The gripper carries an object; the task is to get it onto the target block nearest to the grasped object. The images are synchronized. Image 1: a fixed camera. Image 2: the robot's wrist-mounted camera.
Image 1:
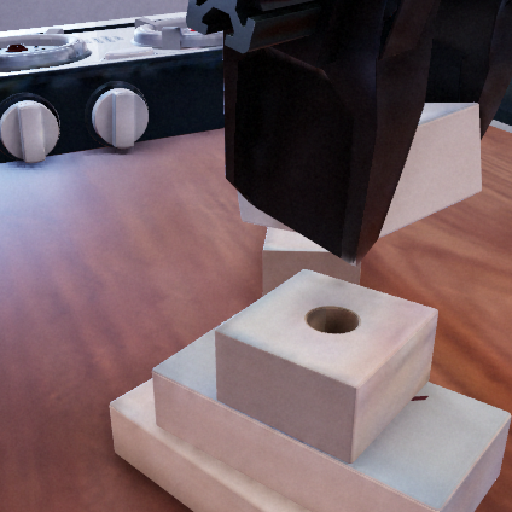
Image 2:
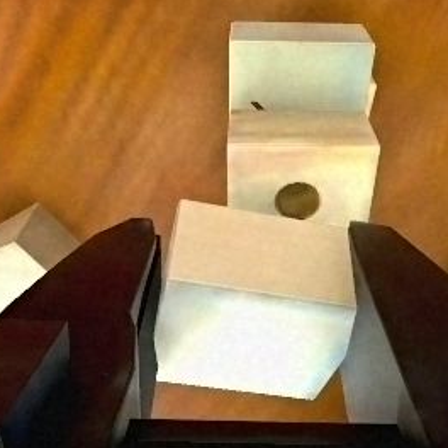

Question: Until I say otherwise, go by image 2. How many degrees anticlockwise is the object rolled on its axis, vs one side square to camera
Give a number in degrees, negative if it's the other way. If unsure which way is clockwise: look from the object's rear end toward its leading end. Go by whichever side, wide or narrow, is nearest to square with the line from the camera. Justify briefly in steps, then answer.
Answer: Across its leading end, its midline runs from (167, 254) to (332, 280)
Square to the camera, that would run from (166, 267) to (337, 268)
So it's rolled about 14° clockwise
Answer: -14

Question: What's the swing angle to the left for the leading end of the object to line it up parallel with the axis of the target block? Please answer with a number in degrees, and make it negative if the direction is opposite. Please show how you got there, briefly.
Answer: Leading end at (251, 267)
10 mm back along its center line: (251, 317)
If it were straight, that would be at (252, 311)
The difference has a component of 1.4 px to the left
At about 6.1 px/mm, that's 1.4 / 6.1 = 0.2 mm
Its rear end leans asin(0.2 / 10) = 1° that way, so its leading end points to the right
Answer: 1

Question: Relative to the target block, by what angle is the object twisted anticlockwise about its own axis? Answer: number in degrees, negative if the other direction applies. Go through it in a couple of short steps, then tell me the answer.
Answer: Across its leading end, its midline runs from (167, 254) to (332, 280)
Matched to the target block, that would run from (166, 266) to (337, 269)
So it's rolled about 13° clockwise
Answer: -13

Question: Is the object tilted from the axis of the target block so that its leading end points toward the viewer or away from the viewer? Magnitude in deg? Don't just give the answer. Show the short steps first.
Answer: If it were straight, the object would be seen about 43° from end-on
It's seen about 53° from end-on
Its rear end leans 53 - 43 = 10° away from the viewer, so its leading end points toward the viewer
Answer: Toward, 10 degrees
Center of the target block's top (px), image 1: (327, 319)
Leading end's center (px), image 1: (357, 207)
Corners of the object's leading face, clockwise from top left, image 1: (240, 222), (353, 178), (483, 191), (362, 247)
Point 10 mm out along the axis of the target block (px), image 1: (330, 269)
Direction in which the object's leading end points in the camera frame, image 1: [0.18, 0.92, 0.34]
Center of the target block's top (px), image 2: (299, 204)
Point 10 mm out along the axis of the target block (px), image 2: (303, 235)
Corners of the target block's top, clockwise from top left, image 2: (226, 143), (382, 145), (363, 258), (227, 256)
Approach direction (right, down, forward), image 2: [0.01, -0.51, 0.86]
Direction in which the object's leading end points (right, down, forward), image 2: [0.01, -0.65, 0.76]
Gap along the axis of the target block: 18.2 mm
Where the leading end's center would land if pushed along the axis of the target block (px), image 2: (251, 207)
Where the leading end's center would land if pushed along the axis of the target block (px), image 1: (351, 296)

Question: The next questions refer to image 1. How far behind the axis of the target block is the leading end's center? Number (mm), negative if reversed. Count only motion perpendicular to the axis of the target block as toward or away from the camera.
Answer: 9.2

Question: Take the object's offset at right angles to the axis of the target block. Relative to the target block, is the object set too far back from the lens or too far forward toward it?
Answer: Too far back from the lens, 9.2 mm.
